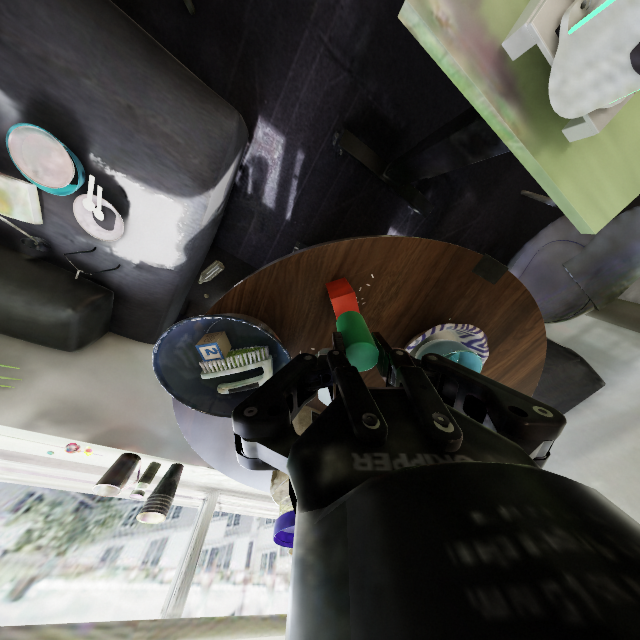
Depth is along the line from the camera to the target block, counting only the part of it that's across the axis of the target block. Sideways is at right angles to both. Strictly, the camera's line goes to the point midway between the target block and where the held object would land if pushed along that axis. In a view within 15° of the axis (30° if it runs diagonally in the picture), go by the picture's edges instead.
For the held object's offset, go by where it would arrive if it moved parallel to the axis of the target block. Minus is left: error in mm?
-3.0 mm
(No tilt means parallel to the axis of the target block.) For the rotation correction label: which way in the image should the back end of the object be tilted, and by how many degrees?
Right, 3°
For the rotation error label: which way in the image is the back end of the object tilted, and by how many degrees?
Left, 3°
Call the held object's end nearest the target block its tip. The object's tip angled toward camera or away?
away
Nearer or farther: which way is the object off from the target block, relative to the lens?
Farther
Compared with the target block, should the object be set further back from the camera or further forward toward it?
Further forward
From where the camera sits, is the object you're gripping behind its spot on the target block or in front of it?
Behind
